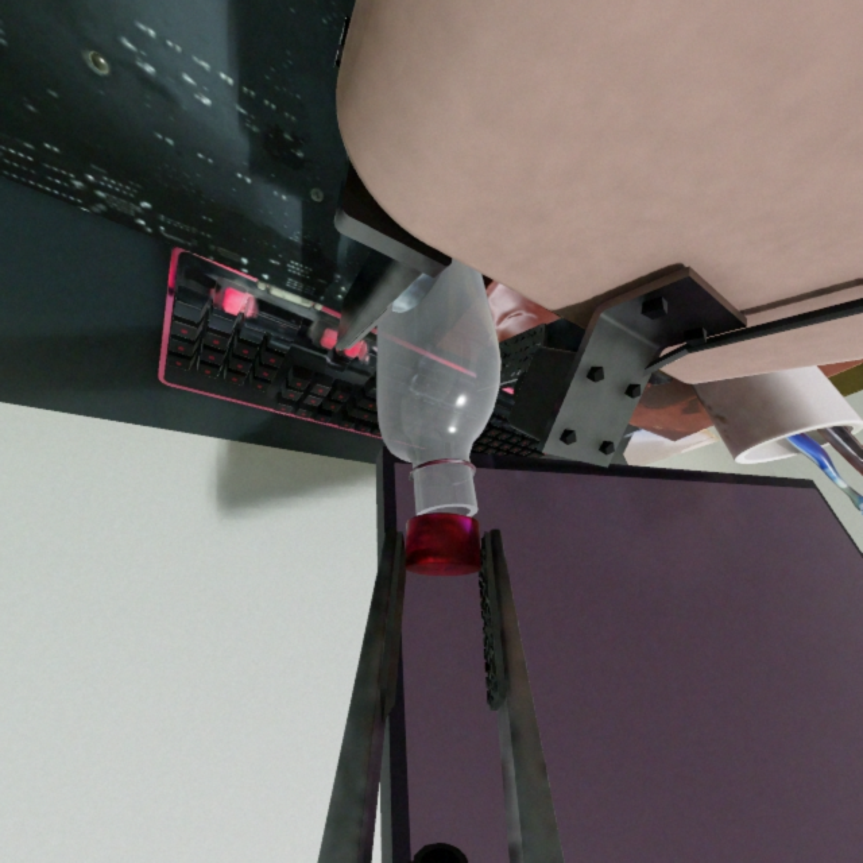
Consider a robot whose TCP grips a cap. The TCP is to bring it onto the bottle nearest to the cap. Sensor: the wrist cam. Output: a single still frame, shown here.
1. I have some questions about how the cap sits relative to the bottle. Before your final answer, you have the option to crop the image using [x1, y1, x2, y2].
[400, 470, 540, 610]
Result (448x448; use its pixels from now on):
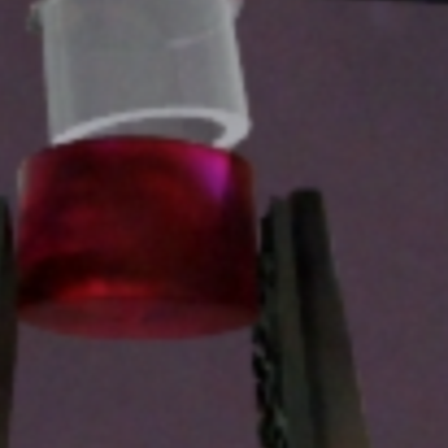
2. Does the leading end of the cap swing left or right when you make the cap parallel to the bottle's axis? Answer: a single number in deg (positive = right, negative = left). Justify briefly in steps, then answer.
Leading end at [135, 173]
10 mm back along its center line: [135, 253]
If it were straight, that would be at [144, 254]
The difference has a component of 8.6 px left
At about 8.1 px/mm, that's 8.6 / 8.1 = 1.1 mm
Its rear end leans asin(1.1 / 10) = 6° that way, so its leading end points right
Final answer: -6
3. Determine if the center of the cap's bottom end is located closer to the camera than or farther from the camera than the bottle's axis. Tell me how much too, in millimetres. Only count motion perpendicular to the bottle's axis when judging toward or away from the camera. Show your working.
Leading end at [135, 173], bottle at [150, 139]
Gap along the axis ≈ 2.6 mm
Pushed straight on, it lands at [133, 152]
Its miss has a component of 11.1 px farther from the camera
Scale that way ≈ 2.14 px/mm
Offset = 11.1 / 2.14 = 5.2 mm
Final answer: Farther, 5.2 mm
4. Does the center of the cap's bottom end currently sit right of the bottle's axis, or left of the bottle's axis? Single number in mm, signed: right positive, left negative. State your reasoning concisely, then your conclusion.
Leading end at [135, 173], bottle at [150, 139]
Gap along the axis ≈ 2.6 mm
Pushed straight on, it lands at [133, 152]
Its miss has a component of 18.5 px left
Scale that way ≈ 7.87 px/mm
Offset = 18.5 / 7.87 = 2.4 mm
Final answer: -2.4
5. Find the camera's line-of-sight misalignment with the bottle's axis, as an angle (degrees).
74°
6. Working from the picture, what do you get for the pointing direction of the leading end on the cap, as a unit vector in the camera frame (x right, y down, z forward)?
[0.01, -0.85, 0.52]
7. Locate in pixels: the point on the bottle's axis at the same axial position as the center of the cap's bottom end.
[152, 160]
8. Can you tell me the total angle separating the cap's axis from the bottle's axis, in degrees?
6°
